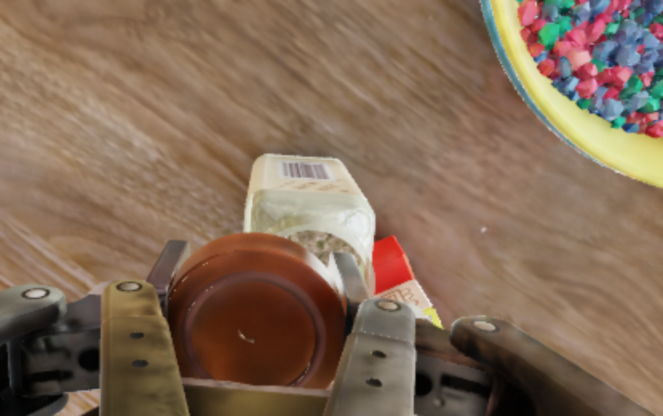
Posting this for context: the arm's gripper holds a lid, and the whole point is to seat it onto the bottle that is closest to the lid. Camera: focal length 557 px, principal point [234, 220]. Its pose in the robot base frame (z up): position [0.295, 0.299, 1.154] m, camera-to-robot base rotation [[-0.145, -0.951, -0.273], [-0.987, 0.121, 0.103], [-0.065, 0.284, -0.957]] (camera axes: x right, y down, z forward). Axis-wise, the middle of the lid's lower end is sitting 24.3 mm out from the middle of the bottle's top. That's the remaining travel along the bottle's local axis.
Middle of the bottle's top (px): [309, 286]
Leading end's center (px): [254, 315]
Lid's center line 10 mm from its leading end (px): [253, 334]
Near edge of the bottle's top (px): [307, 223]
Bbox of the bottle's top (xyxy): [245, 224, 375, 344]
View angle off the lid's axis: 27°
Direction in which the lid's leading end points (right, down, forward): [0.05, -0.29, 0.95]
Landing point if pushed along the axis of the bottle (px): [256, 278]
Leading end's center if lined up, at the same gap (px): [315, 323]
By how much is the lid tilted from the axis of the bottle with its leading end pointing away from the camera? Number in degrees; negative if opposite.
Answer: -1
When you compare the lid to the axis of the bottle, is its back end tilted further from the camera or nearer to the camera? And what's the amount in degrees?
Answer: 1° further
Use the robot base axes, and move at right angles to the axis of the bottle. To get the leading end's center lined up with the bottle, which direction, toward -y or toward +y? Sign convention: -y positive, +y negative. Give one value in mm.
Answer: 15
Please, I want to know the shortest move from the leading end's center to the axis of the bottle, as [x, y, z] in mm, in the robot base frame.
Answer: [-4.2, -15.4, 0.0]
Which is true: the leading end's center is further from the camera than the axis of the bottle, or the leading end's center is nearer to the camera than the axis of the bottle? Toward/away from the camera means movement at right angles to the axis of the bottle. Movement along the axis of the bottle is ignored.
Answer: Nearer
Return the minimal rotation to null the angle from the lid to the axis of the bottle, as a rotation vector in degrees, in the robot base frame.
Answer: [-1, 1, 0]
